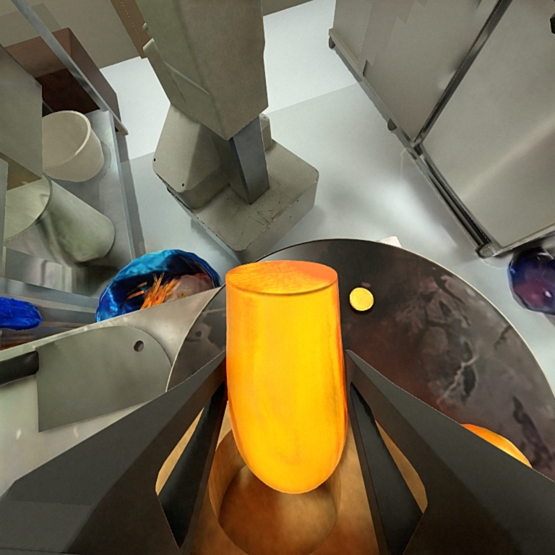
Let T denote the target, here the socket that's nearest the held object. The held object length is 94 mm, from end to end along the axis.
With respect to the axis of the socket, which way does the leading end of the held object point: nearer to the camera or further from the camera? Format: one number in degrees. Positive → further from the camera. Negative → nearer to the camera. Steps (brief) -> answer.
Leading end at (288, 440)
50 mm back along its center line: (284, 363)
If it were straight, that would be at (285, 362)
The difference has a component of 0.9 px nearer to the camera
At about 1.45 px/mm, that's 0.9 / 1.45 = 0.6 mm
Its tail end leans asin(0.6 / 50) = 1° that way, so its leading end points further from the camera
Answer: 1
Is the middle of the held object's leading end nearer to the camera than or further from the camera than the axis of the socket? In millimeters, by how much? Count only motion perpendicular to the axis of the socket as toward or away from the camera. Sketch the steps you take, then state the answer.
Leading end at (288, 440), socket at (273, 467)
Gap along the axis ≈ 0.4 mm
Pushed straight in, it lands at (288, 441)
Its miss has a component of 25.1 px further from the camera
Scale that way ≈ 2.12 px/mm
Offset = 25.1 / 2.12 = 11.8 mm
Answer: 11.8 mm further
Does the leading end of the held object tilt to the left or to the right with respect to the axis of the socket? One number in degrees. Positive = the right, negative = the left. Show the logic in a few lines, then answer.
Leading end at (288, 440)
50 mm back along its center line: (284, 363)
If it were straight, that would be at (285, 362)
The difference has a component of 0.8 px to the left
At about 2.14 px/mm, that's 0.8 / 2.14 = 0.4 mm
Its tail end leans asin(0.4 / 50) = 0° that way
Answer: 0
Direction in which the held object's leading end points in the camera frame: [0.05, 0.95, 0.30]
